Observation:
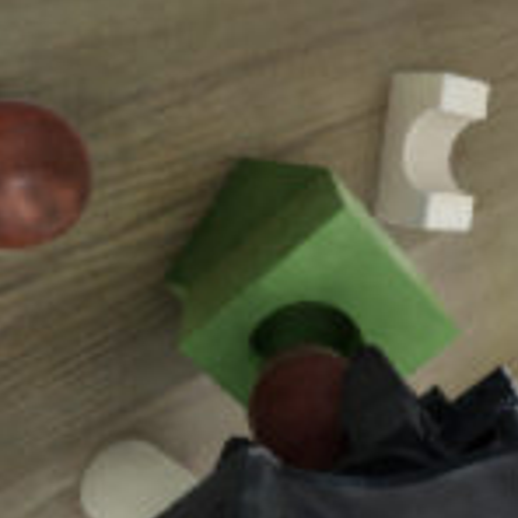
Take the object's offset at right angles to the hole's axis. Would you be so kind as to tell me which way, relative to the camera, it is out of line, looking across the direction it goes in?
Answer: Away from the camera
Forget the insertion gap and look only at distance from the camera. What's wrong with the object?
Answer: Too far from the camera.
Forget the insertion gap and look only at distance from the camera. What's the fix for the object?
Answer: Move it toward the camera.
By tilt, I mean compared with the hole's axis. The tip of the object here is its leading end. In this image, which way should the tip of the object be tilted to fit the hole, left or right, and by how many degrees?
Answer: Right, 6.8 degrees
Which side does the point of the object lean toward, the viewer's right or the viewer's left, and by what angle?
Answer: The viewer's left, 6.8°
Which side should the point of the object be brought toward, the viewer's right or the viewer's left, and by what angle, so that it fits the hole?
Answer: The viewer's right, 6.8°
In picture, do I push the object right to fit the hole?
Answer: Yes
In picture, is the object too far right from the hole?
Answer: No
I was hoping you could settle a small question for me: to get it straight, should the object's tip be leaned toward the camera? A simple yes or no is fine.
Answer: No
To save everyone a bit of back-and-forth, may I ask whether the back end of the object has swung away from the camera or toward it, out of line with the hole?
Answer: Away
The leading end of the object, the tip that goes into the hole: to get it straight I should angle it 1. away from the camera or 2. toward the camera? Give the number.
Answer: 1
